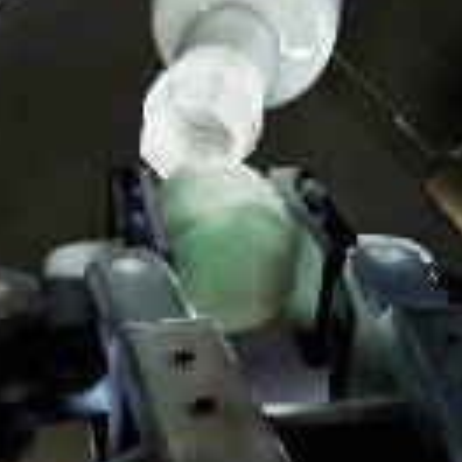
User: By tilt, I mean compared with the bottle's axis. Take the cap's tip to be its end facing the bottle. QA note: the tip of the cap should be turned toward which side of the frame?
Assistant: Right
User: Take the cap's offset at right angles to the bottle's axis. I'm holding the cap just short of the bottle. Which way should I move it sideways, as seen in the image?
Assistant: Left.
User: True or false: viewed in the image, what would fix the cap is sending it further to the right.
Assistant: False
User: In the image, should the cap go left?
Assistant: Yes
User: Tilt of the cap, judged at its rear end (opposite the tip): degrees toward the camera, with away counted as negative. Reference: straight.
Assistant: 14°
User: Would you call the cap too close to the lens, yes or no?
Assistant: No
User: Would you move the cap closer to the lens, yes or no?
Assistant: Yes
